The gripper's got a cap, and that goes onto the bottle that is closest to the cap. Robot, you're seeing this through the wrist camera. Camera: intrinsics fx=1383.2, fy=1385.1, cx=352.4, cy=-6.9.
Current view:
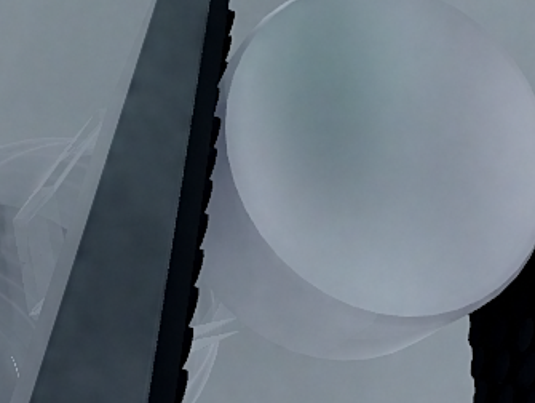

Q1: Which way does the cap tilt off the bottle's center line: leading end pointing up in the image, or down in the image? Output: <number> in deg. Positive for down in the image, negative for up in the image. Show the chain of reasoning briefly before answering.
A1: Leading end at [329, 200]
10 mm back along its center line: [363, 169]
If it were straight, that would be at [369, 175]
The difference has a component of 5.3 px up in the image
At about 10.03 px/mm, that's 5.3 / 10.03 = 0.5 mm
Its rear end leans asin(0.5 / 10) = 3° that way, so its leading end points down in the image
Final answer: 3

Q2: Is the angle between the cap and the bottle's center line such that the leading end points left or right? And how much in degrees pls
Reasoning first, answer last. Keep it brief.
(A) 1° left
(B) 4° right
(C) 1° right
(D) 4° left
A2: Leading end at [329, 200]
10 mm back along its center line: [363, 169]
If it were straight, that would be at [369, 175]
The difference has a component of 6.3 px left
At about 9.47 px/mm, that's 6.3 / 9.47 = 0.7 mm
Its rear end leans asin(0.7 / 10) = 4° that way, so its leading end points right
Final answer: B

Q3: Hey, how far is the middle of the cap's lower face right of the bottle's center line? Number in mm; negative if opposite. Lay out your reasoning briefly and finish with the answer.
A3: Leading end at [329, 200], bottle at [168, 219]
Gap along the axis ≈ 12.7 mm
Pushed straight on, it lands at [283, 227]
Its miss has a component of 115.8 px right
Scale that way ≈ 8.76 px/mm
Offset = 115.8 / 8.76 = 13.2 mm
Final answer: 13.2
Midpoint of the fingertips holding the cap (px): [354, 114]
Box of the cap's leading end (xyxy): [173, 53, 474, 361]
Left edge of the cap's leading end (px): [172, 185]
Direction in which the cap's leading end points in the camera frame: [-0.34, 0.42, 0.84]
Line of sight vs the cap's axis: 26°
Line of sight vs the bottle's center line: 21°
